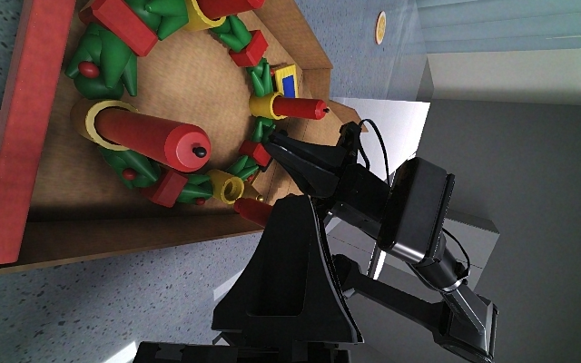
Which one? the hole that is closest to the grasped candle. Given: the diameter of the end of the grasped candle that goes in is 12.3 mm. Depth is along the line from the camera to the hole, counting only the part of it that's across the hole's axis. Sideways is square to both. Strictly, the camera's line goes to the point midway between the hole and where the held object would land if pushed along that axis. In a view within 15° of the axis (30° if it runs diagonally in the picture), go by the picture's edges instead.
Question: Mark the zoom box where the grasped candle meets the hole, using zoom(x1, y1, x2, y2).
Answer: zoom(210, 160, 310, 260)
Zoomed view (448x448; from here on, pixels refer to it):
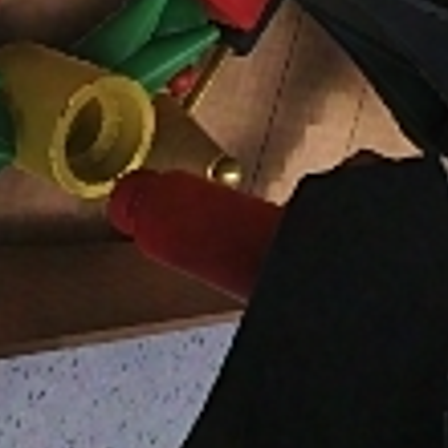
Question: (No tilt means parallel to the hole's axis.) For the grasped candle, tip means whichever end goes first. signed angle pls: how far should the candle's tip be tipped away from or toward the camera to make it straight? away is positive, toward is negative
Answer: -6°
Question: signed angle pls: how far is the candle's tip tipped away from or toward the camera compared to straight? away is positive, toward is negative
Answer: +6°
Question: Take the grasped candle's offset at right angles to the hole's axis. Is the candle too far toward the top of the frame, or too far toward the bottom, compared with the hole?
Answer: Too far toward the bottom
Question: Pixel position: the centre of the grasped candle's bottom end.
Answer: (133, 198)
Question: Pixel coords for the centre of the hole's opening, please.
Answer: (106, 137)
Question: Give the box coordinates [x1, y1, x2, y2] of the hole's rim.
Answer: [65, 89, 144, 184]
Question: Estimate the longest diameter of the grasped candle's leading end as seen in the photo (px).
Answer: 69
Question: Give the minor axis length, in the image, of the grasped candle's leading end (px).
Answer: 51
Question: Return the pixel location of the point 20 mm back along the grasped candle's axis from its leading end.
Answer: (209, 230)
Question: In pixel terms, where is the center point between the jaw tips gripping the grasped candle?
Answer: (412, 220)
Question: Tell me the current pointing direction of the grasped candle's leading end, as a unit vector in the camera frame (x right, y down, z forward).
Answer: [-0.77, -0.20, 0.60]
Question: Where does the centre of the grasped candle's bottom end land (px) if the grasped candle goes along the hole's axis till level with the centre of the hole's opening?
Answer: (86, 177)
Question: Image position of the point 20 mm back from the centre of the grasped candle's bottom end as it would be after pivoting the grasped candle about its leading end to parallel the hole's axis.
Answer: (215, 236)
